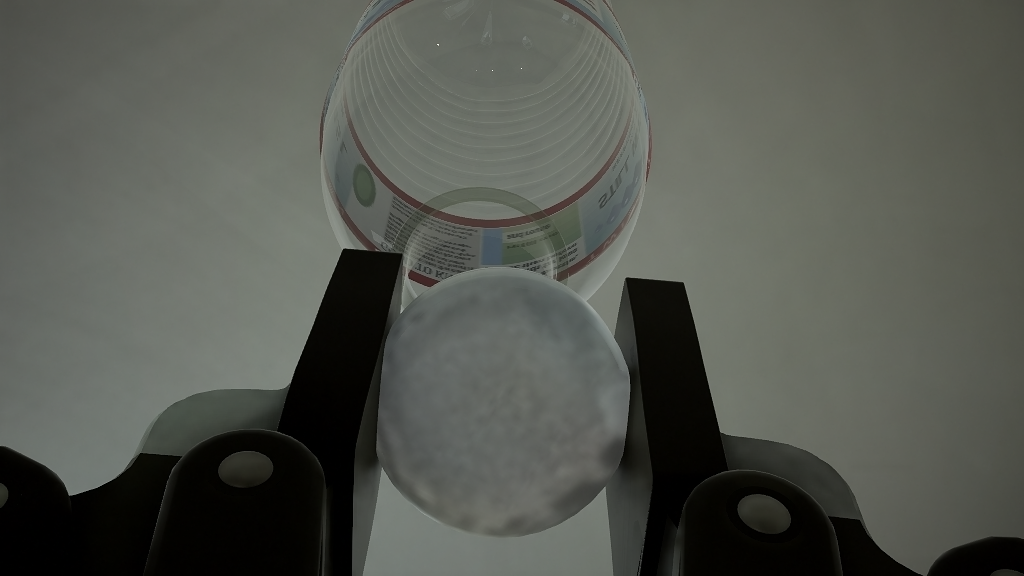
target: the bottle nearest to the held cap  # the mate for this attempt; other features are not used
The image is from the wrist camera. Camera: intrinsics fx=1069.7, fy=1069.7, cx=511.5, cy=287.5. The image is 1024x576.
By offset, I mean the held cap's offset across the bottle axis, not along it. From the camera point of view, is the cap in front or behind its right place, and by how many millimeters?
In front, 9.5 mm

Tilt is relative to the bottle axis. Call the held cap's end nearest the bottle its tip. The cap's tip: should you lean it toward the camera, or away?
toward

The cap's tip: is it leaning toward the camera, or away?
away

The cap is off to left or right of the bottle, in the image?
Right
